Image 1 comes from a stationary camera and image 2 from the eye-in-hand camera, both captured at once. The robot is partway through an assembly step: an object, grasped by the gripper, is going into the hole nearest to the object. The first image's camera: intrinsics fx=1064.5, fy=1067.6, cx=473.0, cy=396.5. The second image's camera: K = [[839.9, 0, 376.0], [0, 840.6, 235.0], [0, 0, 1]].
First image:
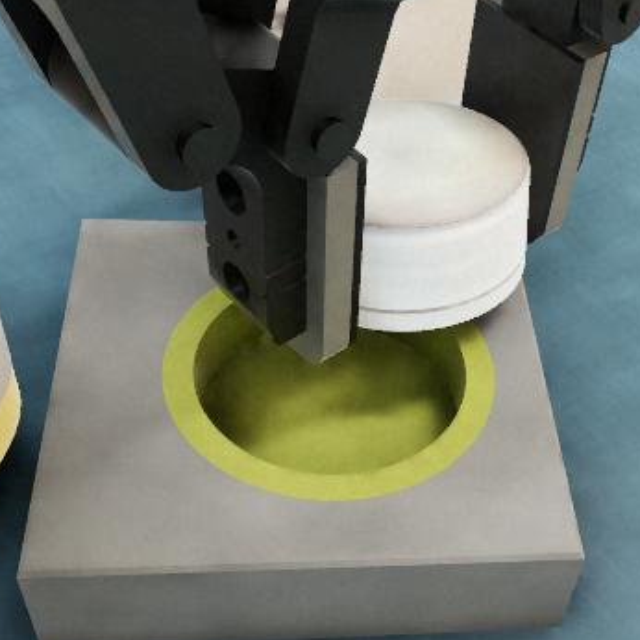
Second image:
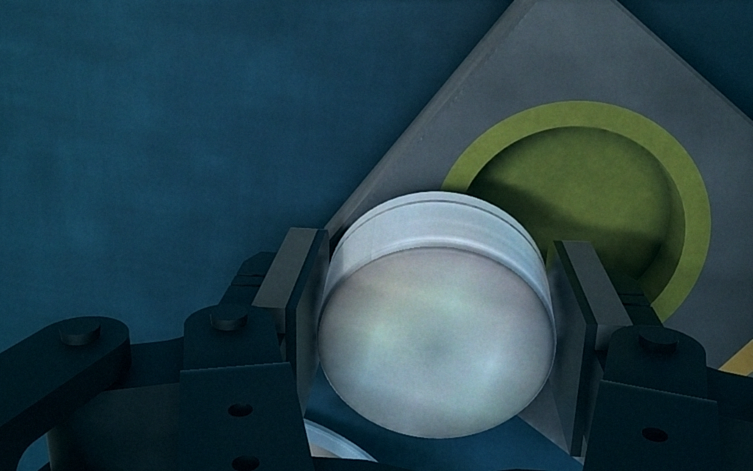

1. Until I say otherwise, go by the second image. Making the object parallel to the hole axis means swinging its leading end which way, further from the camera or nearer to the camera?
Further

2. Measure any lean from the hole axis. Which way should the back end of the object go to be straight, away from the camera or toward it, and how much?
Toward the camera, 8 degrees.

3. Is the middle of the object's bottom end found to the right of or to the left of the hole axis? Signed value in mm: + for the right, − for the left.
-25.5

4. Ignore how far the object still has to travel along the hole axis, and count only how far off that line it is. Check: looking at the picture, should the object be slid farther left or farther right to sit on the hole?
Farther right

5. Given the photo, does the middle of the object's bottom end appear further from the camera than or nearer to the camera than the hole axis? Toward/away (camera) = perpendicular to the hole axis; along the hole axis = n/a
Further

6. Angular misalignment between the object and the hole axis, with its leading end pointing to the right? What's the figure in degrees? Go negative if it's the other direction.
2

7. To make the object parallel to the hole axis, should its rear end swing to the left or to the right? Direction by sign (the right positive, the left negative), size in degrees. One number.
2
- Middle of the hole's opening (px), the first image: (332, 366)
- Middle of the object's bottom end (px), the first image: (403, 255)
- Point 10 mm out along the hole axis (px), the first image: (334, 320)
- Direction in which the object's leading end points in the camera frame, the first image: [-0.03, 0.74, 0.68]
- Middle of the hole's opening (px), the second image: (568, 237)
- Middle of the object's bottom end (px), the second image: (436, 289)
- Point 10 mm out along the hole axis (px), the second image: (576, 258)
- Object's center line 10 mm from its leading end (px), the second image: (435, 320)
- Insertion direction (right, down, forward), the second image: [0.07, -0.36, 0.93]
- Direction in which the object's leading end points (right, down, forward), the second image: [0.07, -0.48, 0.87]
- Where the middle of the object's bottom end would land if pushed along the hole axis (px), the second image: (436, 283)
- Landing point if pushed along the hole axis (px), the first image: (402, 268)
